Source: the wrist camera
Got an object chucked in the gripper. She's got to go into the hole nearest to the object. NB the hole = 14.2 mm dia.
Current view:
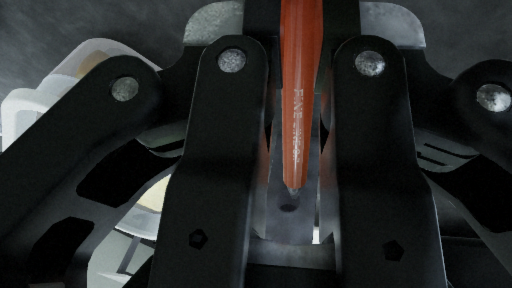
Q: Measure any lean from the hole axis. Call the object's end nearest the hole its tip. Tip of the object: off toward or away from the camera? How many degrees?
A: Toward, 4°
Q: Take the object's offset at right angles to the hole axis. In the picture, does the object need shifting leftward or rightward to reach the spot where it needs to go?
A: It needs shifting leftward.
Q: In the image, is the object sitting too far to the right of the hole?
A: Yes
